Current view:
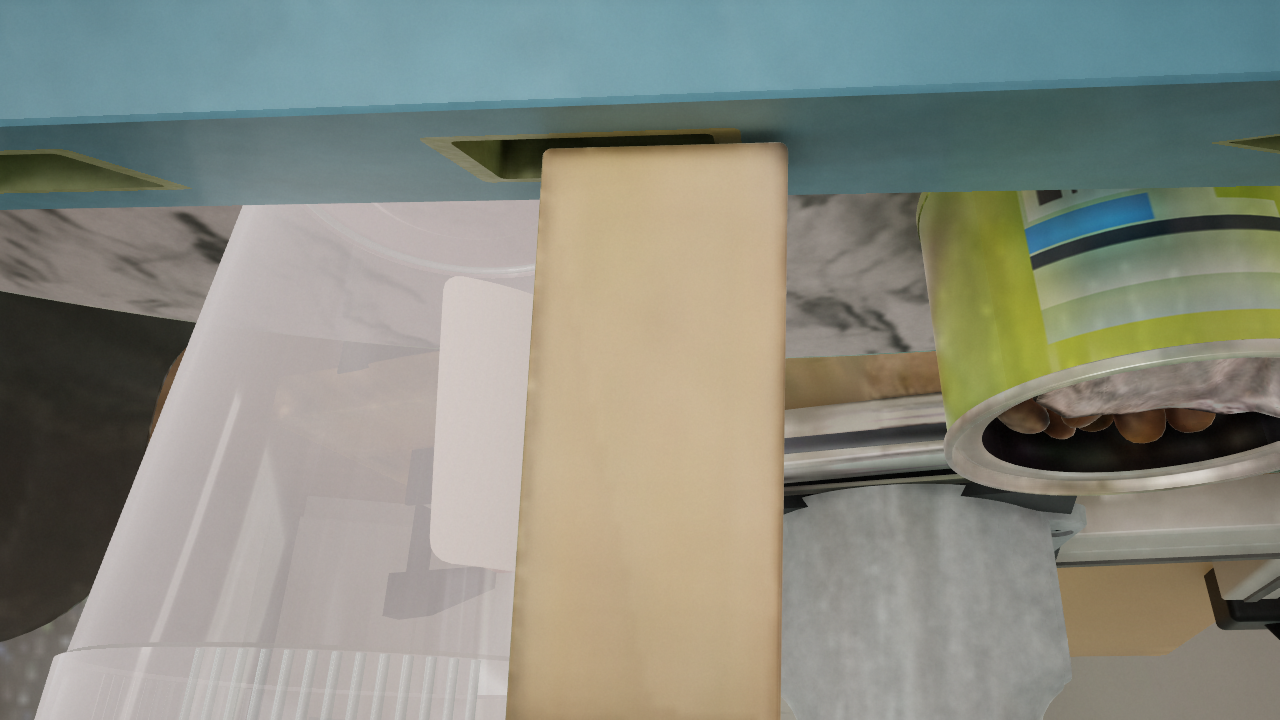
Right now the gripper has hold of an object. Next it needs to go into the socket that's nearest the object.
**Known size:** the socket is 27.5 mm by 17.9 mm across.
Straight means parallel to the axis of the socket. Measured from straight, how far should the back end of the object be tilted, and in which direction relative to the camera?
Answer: 10°, away from the camera
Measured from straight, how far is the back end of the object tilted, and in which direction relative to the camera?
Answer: 10°, toward the camera
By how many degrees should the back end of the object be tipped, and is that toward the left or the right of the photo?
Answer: 2°, toward the right.
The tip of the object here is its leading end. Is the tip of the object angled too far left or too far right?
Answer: Too far right
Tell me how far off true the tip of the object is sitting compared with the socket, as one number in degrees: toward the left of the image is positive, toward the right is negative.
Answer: -2°
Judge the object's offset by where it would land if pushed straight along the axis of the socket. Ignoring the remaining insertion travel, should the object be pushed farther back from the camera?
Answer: Yes.
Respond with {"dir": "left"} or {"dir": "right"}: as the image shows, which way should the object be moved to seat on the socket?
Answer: {"dir": "left"}
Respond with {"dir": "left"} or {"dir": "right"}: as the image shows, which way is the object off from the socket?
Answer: {"dir": "right"}
